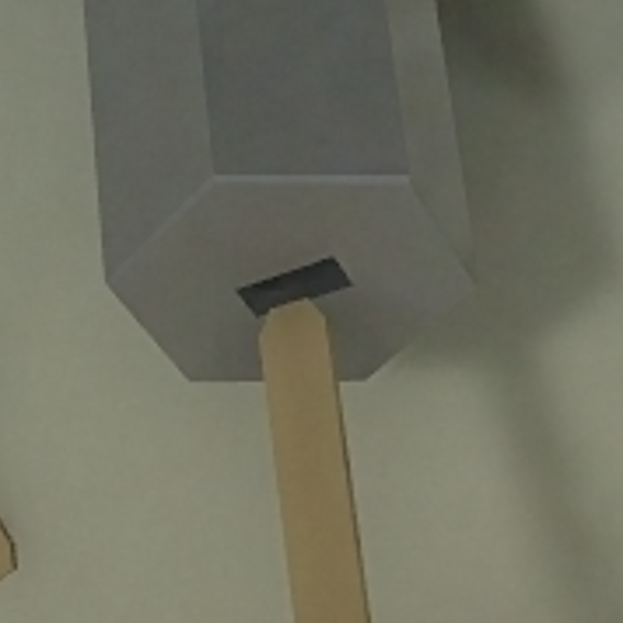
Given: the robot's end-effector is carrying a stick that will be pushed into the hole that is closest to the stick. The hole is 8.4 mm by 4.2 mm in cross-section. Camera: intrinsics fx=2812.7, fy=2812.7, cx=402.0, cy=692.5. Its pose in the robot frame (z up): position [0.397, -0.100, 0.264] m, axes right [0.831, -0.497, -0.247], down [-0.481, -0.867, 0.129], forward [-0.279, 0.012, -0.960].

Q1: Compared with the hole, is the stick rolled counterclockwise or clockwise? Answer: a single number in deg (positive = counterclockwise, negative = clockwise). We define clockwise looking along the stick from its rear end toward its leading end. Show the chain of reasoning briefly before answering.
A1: Across its leading end, its midline runs from (263,316) to (320,298)
Matched to the hole, that would run from (263,316) to (319,298)
So it's rolled about 2° clockwise
So: -2

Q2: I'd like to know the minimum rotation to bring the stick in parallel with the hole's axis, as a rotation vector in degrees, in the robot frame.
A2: [-4, 2, 1]

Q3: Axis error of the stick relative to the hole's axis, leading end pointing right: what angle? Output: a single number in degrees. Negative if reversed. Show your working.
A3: Leading end at (291,307)
20 mm back along its center line: (321,534)
If it were straight, that would be at (316,524)
The difference has a component of 3.2 px right
At about 13.41 px/mm, that's 3.2 / 13.41 = 0.2 mm
Its rear end leans asin(0.2 / 20) = 1° that way, so its leading end points left
So: -1

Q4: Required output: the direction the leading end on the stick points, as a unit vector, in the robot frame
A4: [0.22, 0.85, -0.48]

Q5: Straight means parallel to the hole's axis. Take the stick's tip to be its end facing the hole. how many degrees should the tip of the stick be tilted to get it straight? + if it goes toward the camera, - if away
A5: -5°

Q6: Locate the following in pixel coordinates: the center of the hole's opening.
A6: (294,287)

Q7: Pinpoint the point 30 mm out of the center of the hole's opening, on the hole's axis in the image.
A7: (333,617)

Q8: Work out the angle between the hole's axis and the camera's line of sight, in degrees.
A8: 53°

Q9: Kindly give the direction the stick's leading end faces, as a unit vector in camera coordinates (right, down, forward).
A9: [-0.13, -0.90, 0.41]

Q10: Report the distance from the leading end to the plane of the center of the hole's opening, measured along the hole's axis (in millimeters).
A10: 1.6 mm

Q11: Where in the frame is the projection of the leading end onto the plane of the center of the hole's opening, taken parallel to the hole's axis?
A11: (289,291)

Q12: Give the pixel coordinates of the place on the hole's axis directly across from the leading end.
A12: (296,303)
